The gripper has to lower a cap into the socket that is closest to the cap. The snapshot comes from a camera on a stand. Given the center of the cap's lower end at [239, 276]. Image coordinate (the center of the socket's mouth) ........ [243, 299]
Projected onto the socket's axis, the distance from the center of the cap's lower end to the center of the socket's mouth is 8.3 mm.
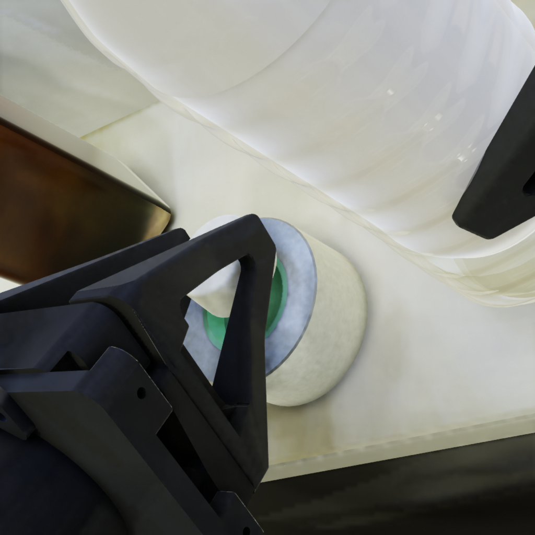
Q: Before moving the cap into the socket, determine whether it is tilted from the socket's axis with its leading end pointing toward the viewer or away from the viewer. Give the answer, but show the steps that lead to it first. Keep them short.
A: Leading end at [239, 276]
10 mm back along its center line: [220, 261]
If it were straight, that would be at [219, 266]
The difference has a component of 2.1 px away from the viewer
At about 2.14 px/mm, that's 2.1 / 2.14 = 1.0 mm
Its back end leans asin(1.0 / 10) = 6° that way, so its leading end points toward the viewer
=> Toward
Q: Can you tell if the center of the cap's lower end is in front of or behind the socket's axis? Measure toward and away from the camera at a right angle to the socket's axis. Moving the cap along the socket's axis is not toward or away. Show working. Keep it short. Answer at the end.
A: Leading end at [239, 276], socket at [243, 299]
Gap along the axis ≈ 8.3 mm
Pushed straight in, it lands at [255, 283]
Its miss has a component of 4.1 px toward the viewer
Scale that way ≈ 2.13 px/mm
Offset = 4.1 / 2.13 = 1.9 mm
=> In front
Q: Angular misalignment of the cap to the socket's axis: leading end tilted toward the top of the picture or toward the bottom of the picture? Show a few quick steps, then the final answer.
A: Leading end at [239, 276]
10 mm back along its center line: [220, 261]
If it were straight, that would be at [219, 266]
The difference has a component of 5.3 px toward the top of the picture
At about 3.13 px/mm, that's 5.3 / 3.13 = 1.7 mm
Its back end leans asin(1.7 / 10) = 10° that way, so its leading end points toward the bottom of the picture
=> Down
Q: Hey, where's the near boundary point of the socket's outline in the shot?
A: [276, 315]
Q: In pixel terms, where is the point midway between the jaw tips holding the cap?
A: [225, 237]
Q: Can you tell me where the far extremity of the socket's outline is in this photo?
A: [213, 285]
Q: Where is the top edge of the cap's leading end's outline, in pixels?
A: [264, 237]
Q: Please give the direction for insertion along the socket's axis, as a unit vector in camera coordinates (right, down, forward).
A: [0.62, 0.32, 0.72]
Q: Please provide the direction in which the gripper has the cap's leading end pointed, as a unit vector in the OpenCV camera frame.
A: [0.60, 0.49, 0.63]
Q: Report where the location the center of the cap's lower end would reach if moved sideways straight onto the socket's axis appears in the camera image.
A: [227, 292]
